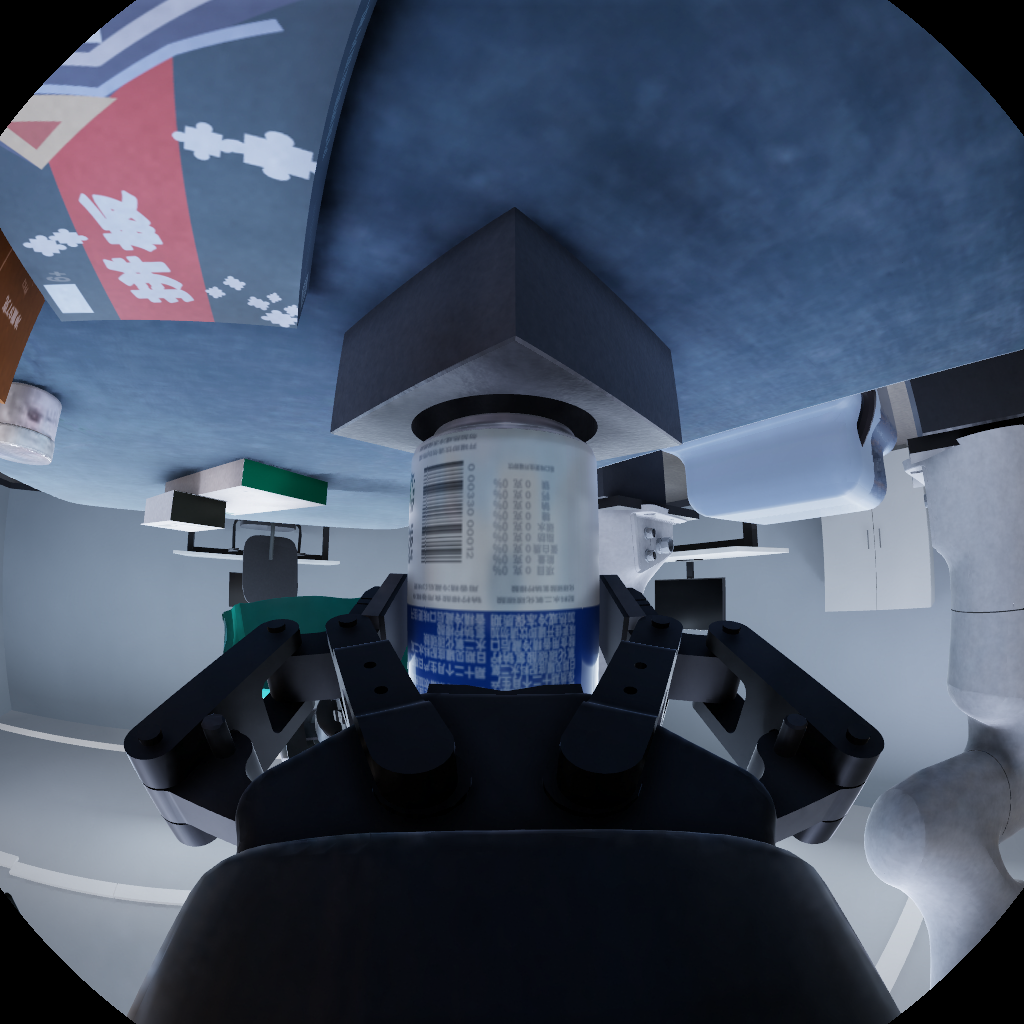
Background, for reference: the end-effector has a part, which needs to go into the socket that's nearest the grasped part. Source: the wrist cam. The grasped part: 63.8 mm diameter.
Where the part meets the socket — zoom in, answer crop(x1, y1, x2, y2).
crop(260, 320, 730, 790)
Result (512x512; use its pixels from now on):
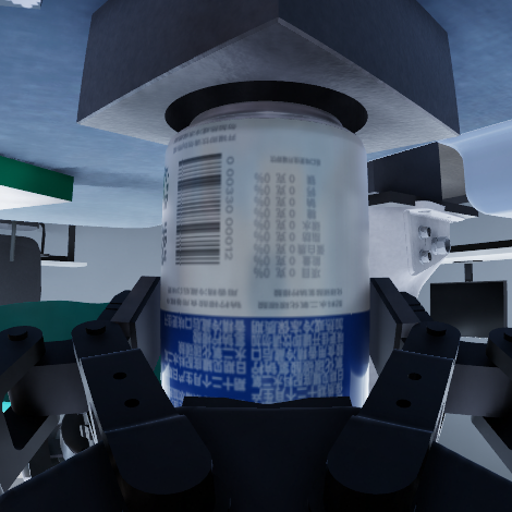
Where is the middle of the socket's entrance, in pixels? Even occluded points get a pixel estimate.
(266, 121)
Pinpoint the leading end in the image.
(266, 127)
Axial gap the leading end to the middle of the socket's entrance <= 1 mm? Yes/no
no
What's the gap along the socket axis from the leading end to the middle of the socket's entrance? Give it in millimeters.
2.9 mm
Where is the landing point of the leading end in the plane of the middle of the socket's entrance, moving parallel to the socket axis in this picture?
(266, 119)
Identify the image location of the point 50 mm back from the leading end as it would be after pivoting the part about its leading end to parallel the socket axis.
(265, 283)
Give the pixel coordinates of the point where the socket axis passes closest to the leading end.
(266, 129)
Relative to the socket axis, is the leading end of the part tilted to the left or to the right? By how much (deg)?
0°
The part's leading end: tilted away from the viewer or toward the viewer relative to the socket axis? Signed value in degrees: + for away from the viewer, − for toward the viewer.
0
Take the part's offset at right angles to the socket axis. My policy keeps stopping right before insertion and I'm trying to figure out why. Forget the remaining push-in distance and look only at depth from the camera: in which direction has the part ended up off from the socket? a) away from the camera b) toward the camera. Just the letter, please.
b
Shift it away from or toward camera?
Away
